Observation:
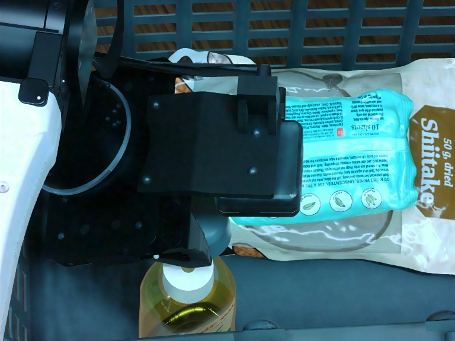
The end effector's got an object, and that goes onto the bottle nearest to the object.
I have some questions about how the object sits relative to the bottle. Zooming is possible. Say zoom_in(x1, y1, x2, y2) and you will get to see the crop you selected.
zoom_in(120, 170, 280, 330)
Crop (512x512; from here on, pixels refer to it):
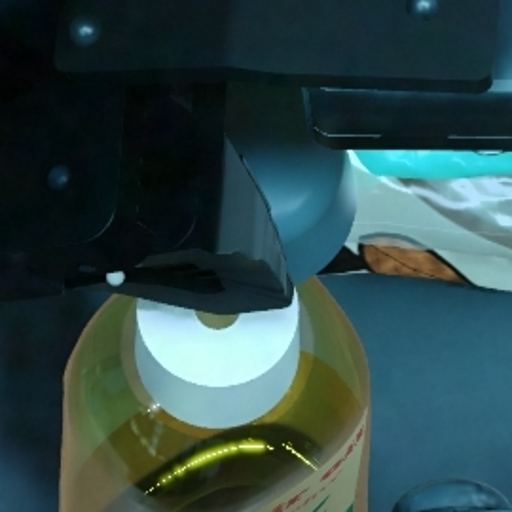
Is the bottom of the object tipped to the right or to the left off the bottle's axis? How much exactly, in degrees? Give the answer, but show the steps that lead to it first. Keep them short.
Bottom at (258, 199)
20 mm back along its center line: (246, 158)
If it were straight, that would be at (260, 159)
The difference has a component of 14.0 px to the left
At about 5.96 px/mm, that's 14.0 / 5.96 = 2.3 mm
Its top leans asin(2.3 / 20) = 7° that way, so its bottom points to the right
So: 7° right
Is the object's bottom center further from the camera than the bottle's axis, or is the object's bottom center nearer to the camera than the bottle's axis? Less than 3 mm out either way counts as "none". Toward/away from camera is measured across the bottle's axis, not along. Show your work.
Bottom at (258, 199), bottle at (217, 306)
Gap along the axis ≈ 7.0 mm
Pushed straight on, it lands at (258, 213)
Its miss has a component of 94.0 px further from the camera
Scale that way ≈ 5.5 px/mm
Offset = 94.0 / 5.5 = 17.1 mm
So: further
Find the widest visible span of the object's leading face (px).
199
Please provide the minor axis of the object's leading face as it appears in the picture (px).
184
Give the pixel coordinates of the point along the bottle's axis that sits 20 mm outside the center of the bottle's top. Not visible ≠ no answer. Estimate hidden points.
(218, 268)
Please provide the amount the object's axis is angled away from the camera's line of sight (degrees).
21
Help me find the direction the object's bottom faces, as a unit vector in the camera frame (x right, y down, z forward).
[0.09, 0.38, 0.92]
